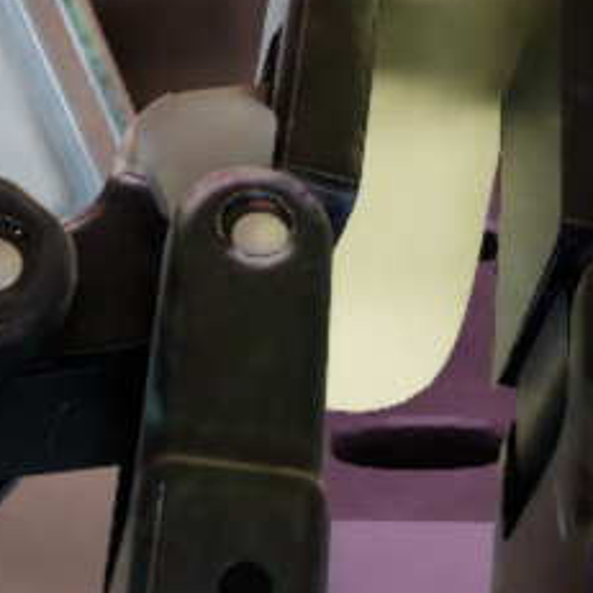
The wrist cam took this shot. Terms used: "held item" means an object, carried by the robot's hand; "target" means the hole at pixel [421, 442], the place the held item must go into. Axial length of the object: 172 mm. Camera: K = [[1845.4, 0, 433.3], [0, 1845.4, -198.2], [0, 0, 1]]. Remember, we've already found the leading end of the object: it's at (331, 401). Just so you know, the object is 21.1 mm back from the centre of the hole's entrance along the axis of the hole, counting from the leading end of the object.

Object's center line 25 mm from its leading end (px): (370, 276)
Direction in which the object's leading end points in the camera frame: [-0.21, 0.75, 0.63]
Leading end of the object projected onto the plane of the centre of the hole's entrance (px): (347, 484)
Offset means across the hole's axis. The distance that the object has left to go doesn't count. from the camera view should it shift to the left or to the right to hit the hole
to the right
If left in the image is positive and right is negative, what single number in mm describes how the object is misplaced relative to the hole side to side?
+10.1 mm
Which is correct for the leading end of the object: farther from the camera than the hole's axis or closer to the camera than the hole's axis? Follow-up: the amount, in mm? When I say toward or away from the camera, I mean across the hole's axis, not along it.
3.6 mm closer
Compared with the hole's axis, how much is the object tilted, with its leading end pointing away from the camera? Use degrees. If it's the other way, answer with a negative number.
-1
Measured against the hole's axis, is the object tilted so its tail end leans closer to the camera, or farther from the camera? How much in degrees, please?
1° farther
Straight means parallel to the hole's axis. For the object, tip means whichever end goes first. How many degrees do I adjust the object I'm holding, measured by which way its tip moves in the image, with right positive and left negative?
16°
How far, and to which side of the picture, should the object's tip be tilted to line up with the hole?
16° to the right
